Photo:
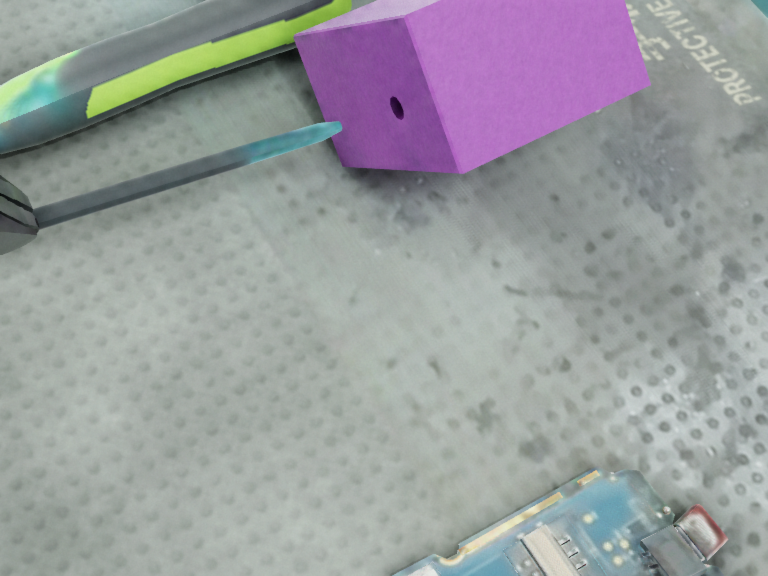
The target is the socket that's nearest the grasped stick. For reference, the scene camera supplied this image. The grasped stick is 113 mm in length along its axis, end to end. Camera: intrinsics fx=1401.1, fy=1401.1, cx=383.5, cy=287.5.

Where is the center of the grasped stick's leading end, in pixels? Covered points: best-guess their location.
(339, 126)

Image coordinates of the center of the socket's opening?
(396, 108)

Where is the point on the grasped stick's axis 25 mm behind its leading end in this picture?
(221, 162)

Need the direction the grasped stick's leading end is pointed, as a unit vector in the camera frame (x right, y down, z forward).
[0.87, -0.32, 0.38]

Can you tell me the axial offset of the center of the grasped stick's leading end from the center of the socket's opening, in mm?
10.0 mm

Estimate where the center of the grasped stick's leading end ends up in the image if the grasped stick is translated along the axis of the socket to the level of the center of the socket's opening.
(383, 106)

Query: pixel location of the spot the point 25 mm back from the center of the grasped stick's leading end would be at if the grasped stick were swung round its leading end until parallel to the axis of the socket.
(226, 176)

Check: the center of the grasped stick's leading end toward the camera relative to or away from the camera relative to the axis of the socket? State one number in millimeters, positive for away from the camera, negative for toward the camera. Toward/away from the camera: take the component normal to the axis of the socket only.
5.9

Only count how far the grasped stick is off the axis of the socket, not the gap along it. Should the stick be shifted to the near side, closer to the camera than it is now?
Yes

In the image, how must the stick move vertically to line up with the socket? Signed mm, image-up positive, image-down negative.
-1.3 mm

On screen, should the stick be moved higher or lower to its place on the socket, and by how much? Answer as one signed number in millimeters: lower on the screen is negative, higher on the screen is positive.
-1.3 mm

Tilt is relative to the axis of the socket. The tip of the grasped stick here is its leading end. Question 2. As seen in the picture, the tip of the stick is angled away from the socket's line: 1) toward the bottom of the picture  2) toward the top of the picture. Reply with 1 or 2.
1

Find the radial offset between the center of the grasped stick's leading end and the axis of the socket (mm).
6.0 mm

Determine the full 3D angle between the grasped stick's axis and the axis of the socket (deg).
6.5°
